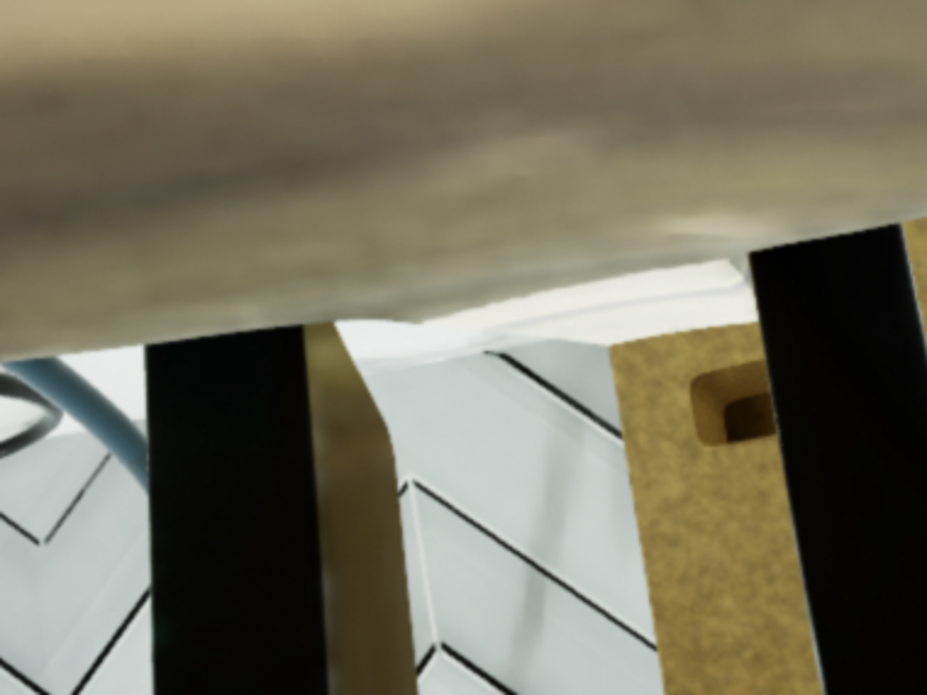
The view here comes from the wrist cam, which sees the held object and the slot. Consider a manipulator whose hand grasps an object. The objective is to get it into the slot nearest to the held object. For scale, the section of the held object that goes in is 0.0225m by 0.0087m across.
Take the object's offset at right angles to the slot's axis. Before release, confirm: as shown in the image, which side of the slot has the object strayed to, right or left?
Left
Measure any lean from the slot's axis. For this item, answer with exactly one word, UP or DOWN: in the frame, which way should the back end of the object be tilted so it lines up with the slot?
UP
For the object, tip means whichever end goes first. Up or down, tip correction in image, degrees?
Down 6.9°
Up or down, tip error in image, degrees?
Up 6.9°
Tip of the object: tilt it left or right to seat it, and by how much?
Right by 6.9°
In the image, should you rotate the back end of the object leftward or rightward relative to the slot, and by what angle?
Leftward, 6.9°
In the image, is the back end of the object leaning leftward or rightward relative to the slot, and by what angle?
Rightward, 6.9°
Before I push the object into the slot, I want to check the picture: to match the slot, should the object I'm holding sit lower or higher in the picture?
lower
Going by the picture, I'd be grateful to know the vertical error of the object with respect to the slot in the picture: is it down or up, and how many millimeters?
Up, 9.4 mm
